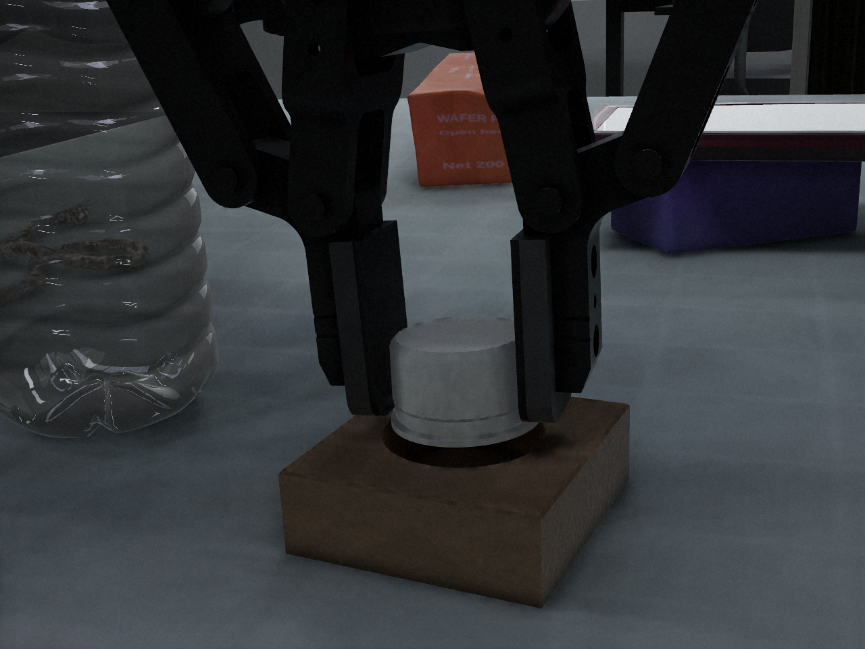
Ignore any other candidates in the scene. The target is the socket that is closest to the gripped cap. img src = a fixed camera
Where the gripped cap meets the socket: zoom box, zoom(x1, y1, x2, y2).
zoom(310, 220, 650, 560)
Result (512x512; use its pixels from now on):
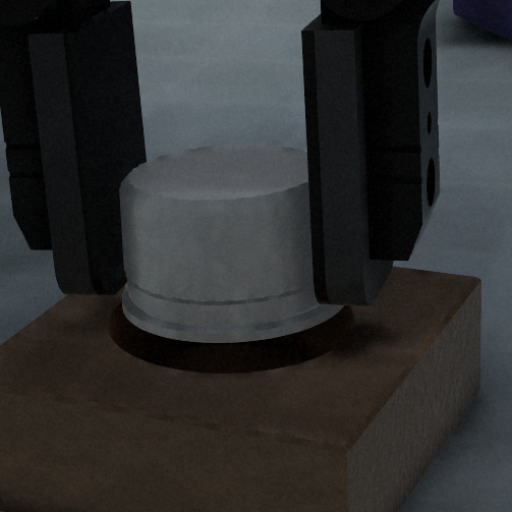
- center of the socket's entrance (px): (230, 319)
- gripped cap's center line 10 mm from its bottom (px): (229, 230)
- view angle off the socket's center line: 66°
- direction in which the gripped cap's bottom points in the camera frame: [0.08, 0.96, 0.28]
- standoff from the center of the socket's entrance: 3 mm
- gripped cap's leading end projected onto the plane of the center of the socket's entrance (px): (235, 315)
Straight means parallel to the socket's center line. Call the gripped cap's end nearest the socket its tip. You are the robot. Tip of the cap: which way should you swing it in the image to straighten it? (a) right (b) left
b
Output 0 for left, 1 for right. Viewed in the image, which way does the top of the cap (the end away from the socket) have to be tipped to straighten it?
1
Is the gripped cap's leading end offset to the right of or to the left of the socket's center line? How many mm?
right, 1 mm
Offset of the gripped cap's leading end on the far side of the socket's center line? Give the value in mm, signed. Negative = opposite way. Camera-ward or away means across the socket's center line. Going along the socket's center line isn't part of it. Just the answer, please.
1
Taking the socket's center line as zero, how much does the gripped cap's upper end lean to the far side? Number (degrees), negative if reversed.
1
